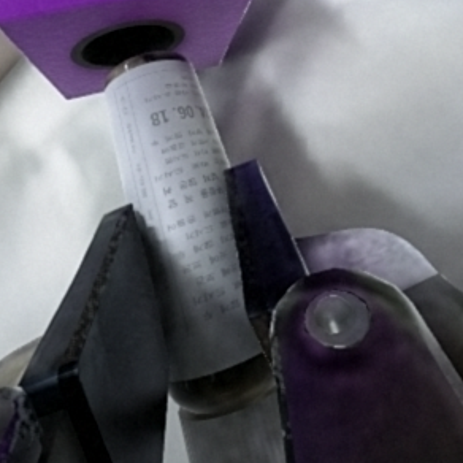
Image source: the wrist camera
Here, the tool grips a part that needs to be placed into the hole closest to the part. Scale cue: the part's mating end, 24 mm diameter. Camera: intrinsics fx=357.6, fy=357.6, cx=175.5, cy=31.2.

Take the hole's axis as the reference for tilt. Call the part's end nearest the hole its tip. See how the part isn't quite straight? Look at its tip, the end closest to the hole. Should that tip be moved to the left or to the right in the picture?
Right
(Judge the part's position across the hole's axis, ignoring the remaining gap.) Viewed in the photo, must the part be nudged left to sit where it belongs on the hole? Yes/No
Yes
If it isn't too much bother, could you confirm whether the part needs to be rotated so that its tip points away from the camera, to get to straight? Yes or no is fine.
No
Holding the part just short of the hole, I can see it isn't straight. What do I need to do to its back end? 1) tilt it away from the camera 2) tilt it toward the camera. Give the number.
1
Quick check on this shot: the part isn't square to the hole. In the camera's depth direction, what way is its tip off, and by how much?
Away from the camera, 9°
